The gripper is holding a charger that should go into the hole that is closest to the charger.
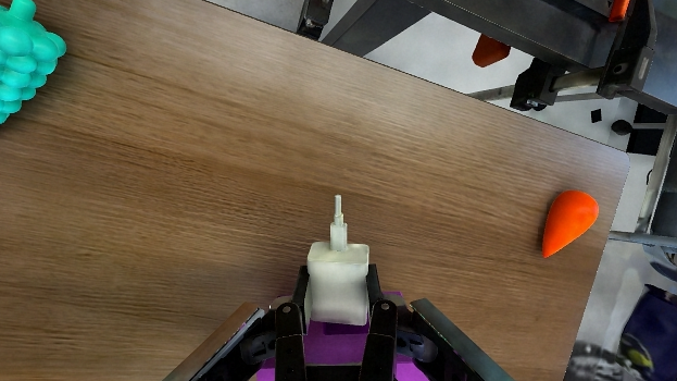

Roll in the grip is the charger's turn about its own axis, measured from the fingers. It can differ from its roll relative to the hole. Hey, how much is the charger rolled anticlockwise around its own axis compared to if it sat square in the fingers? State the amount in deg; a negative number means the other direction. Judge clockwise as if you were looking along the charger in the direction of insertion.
-6
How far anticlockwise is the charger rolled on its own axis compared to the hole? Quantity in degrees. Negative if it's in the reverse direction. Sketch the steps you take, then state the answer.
Across its leading end, its midline runs from [329, 320] to [350, 322]
Matched to the hole, that would run from [329, 322] to [350, 321]
So it's rolled about 10° clockwise
Final answer: -10
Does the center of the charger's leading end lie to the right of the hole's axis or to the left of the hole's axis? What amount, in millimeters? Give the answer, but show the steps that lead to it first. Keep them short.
Leading end at [339, 321], hole at [350, 323]
Gap along the axis ≈ 2.7 mm
Pushed straight in, it lands at [340, 325]
Its miss has a component of 10.1 px to the left
Scale that way ≈ 1.46 px/mm
Offset = 10.1 / 1.46 = 6.9 mm
Final answer: left, 6.9 mm
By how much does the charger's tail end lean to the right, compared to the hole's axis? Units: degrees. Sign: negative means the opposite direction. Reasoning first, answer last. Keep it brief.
Leading end at [339, 321]
50 mm back along its center line: [338, 260]
If it were straight, that would be at [338, 251]
The difference has a component of 0.3 px to the right
At about 1.55 px/mm, that's 0.3 / 1.55 = 0.2 mm
Its tail end leans asin(0.2 / 50) = 0° that way
Final answer: 0
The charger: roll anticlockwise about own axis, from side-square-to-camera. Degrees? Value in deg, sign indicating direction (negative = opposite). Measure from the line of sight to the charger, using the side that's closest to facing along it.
-8
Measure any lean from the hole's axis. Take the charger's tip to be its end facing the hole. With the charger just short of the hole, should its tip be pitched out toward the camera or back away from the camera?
Out toward the camera
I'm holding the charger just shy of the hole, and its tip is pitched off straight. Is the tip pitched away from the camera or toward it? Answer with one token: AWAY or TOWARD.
AWAY
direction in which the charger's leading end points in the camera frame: [0.02, 0.93, 0.36]
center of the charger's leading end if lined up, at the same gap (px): [350, 320]
